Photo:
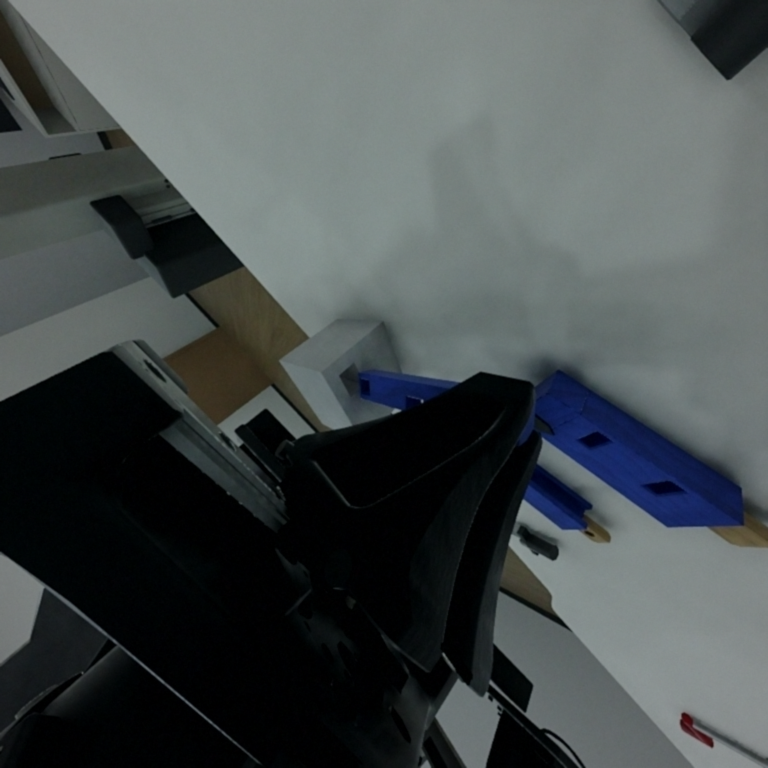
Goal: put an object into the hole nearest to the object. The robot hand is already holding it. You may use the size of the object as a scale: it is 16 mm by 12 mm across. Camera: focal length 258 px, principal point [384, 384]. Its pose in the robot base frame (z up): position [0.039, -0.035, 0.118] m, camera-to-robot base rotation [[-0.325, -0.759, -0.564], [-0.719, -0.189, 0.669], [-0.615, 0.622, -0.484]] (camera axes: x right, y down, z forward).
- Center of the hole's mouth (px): [352, 380]
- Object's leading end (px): [367, 383]
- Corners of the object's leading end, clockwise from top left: [357, 372], [373, 369], [375, 394], [360, 398]
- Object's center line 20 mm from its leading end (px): [388, 388]
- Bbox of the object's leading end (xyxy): [357, 369, 375, 398]
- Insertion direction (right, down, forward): [-0.72, -0.19, 0.67]
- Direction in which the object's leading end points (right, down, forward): [-0.65, -0.14, 0.75]

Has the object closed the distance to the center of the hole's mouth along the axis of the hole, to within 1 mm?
No
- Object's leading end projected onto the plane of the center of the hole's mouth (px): [362, 382]
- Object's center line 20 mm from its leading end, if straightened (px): [391, 390]

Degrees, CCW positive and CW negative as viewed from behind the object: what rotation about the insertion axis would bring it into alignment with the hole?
27°

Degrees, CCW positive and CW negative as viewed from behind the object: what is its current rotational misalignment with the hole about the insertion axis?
-27°

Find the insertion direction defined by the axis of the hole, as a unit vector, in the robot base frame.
[0.00, 1.00, 0.00]

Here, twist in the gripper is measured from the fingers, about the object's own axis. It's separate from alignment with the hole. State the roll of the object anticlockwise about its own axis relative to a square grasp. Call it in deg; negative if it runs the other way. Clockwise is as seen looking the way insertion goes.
-27

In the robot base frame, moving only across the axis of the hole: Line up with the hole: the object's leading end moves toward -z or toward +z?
+z

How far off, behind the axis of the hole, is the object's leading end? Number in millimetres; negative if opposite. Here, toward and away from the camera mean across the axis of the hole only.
8.7

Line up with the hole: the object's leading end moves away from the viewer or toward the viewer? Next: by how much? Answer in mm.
8.7 mm toward

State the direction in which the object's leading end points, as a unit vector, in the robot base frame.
[-0.10, 0.99, -0.04]

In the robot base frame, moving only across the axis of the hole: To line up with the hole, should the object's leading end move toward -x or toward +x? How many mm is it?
6.5 mm +x

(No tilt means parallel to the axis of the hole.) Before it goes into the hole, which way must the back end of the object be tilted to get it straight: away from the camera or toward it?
The back end must be tilted 6° away from the camera.

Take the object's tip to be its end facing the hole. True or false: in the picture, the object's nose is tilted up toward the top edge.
False

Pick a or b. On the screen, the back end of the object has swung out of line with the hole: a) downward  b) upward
b

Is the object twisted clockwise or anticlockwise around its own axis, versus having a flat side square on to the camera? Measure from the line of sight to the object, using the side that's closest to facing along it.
Anticlockwise
